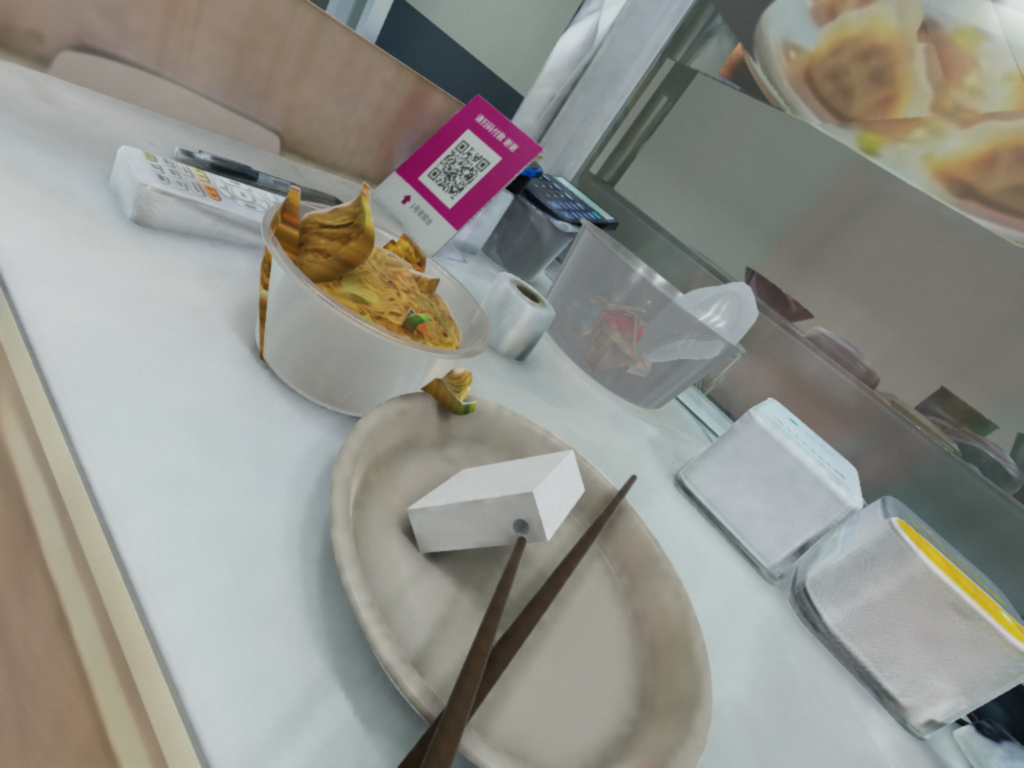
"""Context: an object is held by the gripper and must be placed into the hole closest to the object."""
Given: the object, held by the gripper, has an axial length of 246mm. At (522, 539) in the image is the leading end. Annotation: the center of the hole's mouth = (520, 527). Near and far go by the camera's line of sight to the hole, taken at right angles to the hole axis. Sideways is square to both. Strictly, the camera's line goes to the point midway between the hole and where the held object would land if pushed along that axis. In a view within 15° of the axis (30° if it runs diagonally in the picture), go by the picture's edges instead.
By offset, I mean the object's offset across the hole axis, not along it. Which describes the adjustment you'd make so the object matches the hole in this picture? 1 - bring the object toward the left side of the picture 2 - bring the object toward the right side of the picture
1
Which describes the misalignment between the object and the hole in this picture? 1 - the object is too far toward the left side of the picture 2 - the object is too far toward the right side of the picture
2
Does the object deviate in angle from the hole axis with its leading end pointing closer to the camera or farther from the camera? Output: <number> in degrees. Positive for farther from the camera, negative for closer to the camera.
7
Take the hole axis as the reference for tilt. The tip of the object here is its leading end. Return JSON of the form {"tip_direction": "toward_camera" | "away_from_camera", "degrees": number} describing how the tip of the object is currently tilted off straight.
{"tip_direction": "away_from_camera", "degrees": 7}
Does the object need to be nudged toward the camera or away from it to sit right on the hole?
Toward it
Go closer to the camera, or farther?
Closer.
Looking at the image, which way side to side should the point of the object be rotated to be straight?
Right
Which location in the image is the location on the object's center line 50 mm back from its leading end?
(489, 626)
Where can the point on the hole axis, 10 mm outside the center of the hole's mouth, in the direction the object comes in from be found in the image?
(510, 539)
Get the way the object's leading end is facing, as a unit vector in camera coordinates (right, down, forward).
[0.21, -0.20, 0.96]
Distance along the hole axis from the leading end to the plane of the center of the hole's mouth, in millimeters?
1.6 mm
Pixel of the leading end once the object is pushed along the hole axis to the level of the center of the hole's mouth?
(524, 537)
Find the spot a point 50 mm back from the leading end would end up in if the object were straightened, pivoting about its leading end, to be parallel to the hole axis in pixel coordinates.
(455, 620)
